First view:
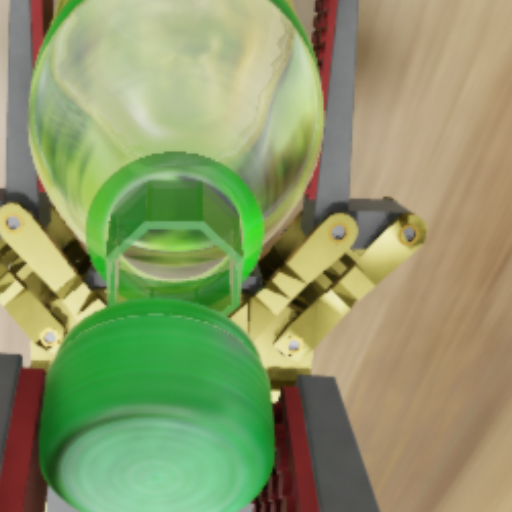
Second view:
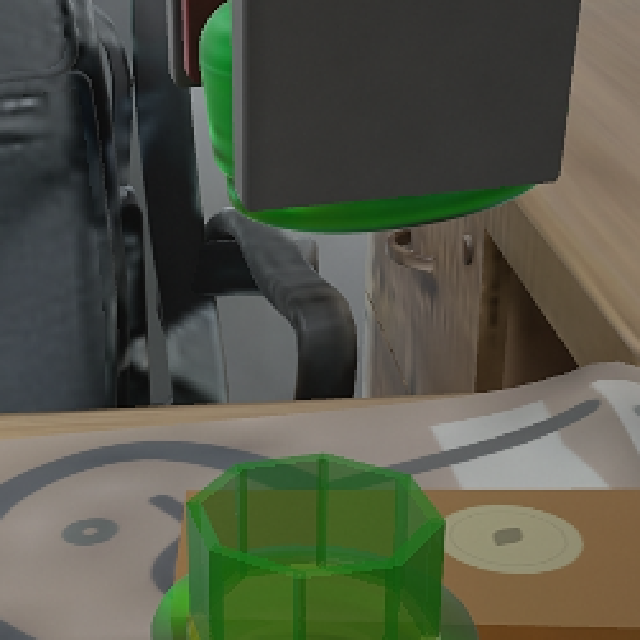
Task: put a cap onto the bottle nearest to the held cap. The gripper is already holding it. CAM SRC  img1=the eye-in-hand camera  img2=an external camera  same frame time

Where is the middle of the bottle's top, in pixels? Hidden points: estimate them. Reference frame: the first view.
(174, 282)
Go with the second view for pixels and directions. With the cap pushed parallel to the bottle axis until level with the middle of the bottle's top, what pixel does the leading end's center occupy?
(377, 492)
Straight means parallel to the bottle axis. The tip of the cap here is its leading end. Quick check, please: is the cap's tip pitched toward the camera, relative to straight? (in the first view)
Yes
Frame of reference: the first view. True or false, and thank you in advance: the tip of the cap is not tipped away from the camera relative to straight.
True
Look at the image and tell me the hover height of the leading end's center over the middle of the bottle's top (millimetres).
33 mm
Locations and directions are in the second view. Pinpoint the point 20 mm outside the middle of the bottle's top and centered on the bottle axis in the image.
(313, 322)
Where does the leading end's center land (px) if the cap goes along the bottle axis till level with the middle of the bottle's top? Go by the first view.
(161, 244)
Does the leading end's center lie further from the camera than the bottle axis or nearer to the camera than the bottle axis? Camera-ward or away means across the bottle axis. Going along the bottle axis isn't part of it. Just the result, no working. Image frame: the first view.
nearer
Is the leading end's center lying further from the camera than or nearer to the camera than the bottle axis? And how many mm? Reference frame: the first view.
nearer, 7 mm
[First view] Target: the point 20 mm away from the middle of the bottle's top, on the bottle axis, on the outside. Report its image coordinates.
(173, 357)
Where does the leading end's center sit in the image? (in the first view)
(158, 375)
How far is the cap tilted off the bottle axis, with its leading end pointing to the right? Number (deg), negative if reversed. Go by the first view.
0
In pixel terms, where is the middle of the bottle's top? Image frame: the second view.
(312, 511)
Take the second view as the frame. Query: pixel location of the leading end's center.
(388, 175)
